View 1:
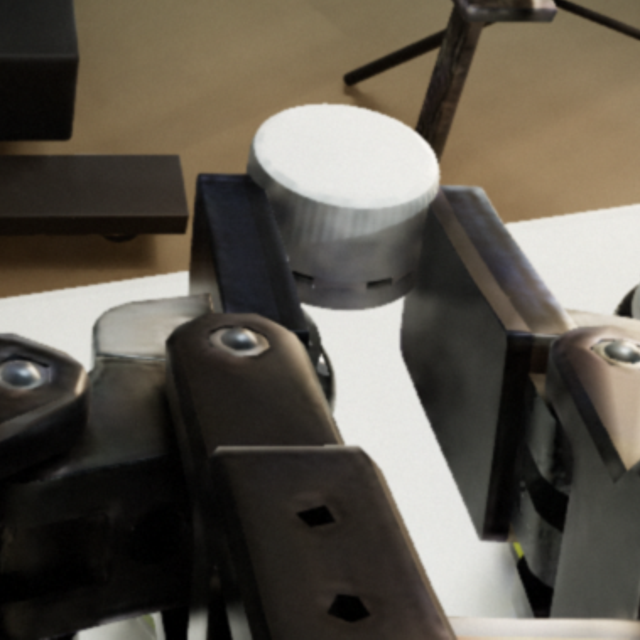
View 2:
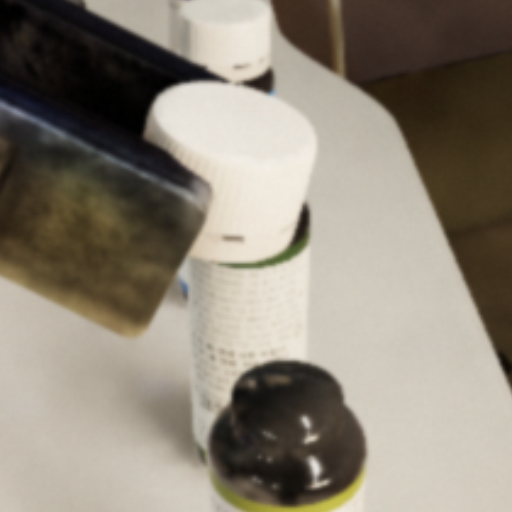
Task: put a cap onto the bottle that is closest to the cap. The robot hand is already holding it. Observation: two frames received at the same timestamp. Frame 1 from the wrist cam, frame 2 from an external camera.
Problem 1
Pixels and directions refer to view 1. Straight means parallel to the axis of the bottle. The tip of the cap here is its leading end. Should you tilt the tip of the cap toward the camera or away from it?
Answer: away
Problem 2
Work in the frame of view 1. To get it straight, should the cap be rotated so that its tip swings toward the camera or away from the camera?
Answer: Away from the camera
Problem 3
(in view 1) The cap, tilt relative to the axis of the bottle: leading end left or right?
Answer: right
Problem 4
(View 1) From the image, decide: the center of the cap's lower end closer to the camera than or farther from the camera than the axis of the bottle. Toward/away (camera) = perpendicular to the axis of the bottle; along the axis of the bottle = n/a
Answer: closer
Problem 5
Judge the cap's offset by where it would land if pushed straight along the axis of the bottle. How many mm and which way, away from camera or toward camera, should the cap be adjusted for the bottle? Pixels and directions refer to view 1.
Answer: 8.8 mm away from the camera.
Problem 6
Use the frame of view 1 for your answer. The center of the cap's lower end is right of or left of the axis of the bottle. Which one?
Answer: right
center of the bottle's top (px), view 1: (261, 337)
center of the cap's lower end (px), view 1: (328, 250)
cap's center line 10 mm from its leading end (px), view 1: (340, 179)
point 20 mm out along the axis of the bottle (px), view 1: (286, 241)
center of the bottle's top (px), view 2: (287, 395)
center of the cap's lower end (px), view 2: (212, 214)
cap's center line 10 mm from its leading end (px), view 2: (228, 146)
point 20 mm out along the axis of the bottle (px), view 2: (290, 279)
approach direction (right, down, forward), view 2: [-0.07, 0.80, 0.60]
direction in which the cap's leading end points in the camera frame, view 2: [-0.28, 0.78, 0.56]
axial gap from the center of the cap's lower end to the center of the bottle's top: 30.6 mm
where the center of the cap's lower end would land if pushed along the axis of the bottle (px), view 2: (216, 399)
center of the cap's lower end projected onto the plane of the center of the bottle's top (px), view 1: (284, 401)
